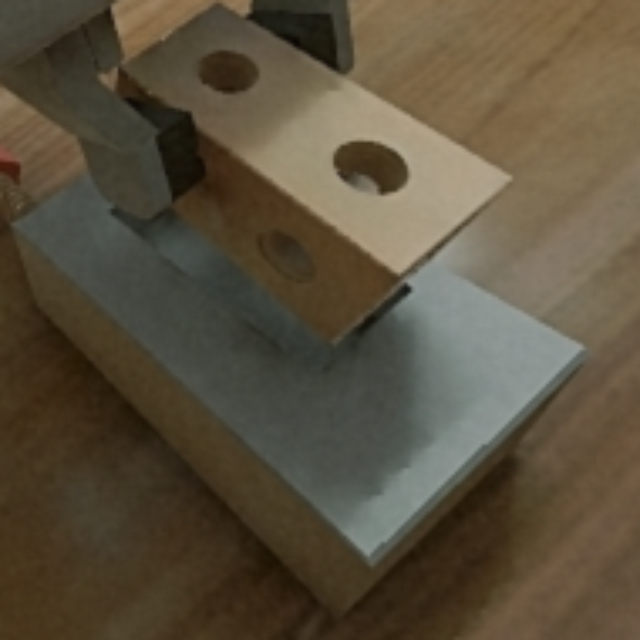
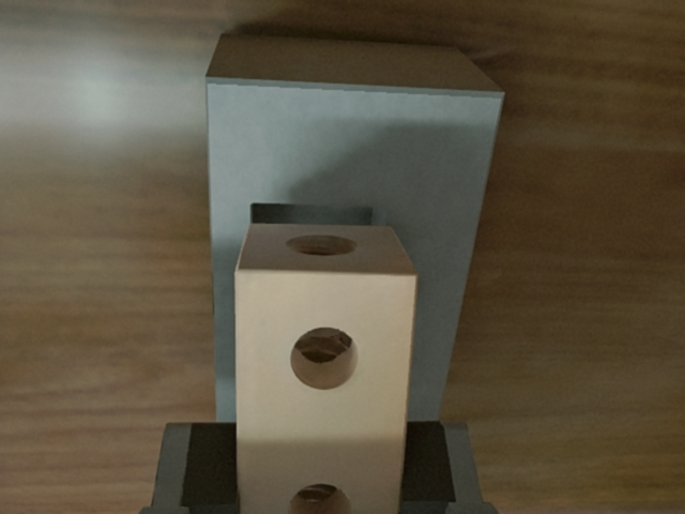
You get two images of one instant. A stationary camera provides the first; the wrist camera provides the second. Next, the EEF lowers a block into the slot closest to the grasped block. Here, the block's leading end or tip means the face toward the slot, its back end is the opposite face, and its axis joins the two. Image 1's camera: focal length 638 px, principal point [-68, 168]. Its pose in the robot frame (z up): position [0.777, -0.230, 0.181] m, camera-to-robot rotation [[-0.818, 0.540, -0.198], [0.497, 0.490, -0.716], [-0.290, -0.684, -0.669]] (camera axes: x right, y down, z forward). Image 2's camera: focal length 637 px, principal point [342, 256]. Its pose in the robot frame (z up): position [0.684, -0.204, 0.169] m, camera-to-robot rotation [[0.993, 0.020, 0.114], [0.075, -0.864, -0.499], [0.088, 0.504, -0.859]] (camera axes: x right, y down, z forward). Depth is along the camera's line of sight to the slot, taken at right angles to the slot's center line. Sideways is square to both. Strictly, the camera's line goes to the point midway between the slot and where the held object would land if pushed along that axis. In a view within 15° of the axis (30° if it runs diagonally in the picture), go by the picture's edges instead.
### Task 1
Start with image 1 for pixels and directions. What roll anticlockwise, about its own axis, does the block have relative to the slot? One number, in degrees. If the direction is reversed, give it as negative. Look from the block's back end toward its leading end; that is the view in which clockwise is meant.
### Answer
1.0

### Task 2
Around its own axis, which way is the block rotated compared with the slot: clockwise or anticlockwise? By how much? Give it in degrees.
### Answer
1.0° anticlockwise
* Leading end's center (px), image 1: [252, 202]

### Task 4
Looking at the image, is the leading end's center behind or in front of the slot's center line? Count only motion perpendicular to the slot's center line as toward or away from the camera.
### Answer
In front

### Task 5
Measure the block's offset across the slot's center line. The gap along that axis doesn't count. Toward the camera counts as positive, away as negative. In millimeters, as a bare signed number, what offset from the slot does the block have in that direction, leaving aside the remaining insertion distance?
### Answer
1
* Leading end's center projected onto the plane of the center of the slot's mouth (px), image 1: [249, 249]
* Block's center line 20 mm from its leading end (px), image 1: [278, 148]
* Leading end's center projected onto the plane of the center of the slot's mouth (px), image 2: [312, 312]

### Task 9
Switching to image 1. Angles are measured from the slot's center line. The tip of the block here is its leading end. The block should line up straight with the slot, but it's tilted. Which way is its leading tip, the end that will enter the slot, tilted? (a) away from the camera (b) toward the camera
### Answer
a

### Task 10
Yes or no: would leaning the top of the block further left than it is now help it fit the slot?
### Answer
yes

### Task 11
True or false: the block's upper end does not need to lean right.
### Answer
true
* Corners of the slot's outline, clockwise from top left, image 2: [250, 202], [387, 206], [362, 412], [249, 413]
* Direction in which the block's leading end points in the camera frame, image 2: [-0.07, -0.30, 0.95]
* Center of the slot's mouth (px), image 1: [242, 245]
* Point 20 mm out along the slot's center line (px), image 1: [245, 190]
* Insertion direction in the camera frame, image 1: [0.29, 0.68, 0.67]
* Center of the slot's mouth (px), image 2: [312, 319]
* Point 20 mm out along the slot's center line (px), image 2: [316, 373]
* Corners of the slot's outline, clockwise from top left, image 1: [107, 211], [188, 152], [415, 288], [316, 374]
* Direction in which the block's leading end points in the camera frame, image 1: [0.15, 0.57, 0.81]
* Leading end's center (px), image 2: [316, 359]
